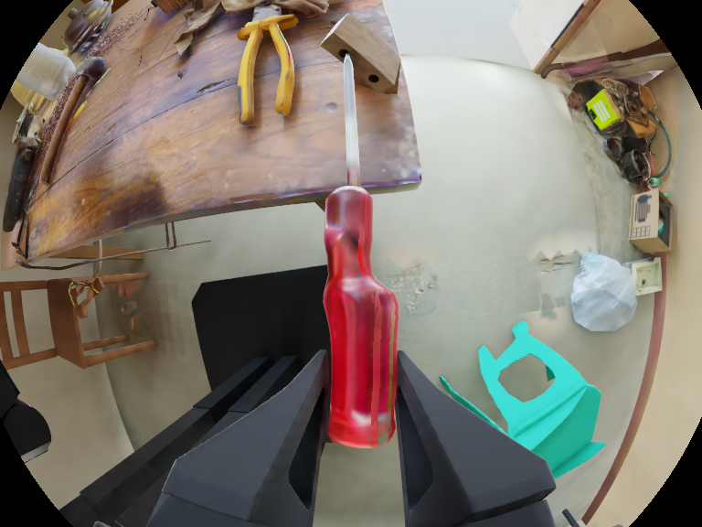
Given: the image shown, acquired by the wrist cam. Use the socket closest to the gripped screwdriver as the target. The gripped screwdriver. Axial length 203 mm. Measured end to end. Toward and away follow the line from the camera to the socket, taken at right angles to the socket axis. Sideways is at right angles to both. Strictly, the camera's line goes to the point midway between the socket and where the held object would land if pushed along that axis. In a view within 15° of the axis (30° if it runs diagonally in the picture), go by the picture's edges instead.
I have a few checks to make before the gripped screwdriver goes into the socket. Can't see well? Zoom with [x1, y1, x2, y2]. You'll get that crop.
[300, 10, 400, 110]
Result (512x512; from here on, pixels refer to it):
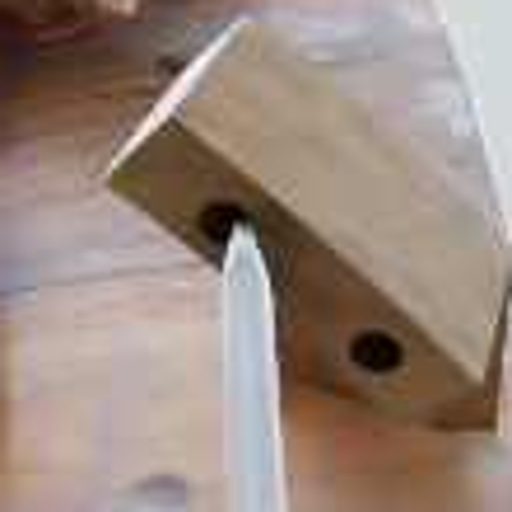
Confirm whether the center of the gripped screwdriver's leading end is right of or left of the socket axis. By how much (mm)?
Right, 2 mm
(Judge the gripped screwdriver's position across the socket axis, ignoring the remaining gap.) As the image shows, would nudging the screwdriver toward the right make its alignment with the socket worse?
Yes
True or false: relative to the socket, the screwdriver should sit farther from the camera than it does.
True
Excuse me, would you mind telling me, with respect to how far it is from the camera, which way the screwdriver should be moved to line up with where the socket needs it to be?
Farther from the camera
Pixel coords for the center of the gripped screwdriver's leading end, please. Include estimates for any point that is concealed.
(242, 228)
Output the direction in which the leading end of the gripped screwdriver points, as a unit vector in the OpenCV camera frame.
[-0.02, -0.99, 0.15]
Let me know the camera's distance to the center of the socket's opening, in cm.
17.8 cm
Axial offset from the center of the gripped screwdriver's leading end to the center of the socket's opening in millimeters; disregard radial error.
2 mm
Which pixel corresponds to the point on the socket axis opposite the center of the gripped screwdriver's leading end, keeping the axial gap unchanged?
(220, 230)
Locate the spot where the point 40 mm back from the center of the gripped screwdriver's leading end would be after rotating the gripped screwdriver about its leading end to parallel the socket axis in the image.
(143, 413)
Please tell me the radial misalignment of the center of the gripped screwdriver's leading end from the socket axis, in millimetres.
3 mm
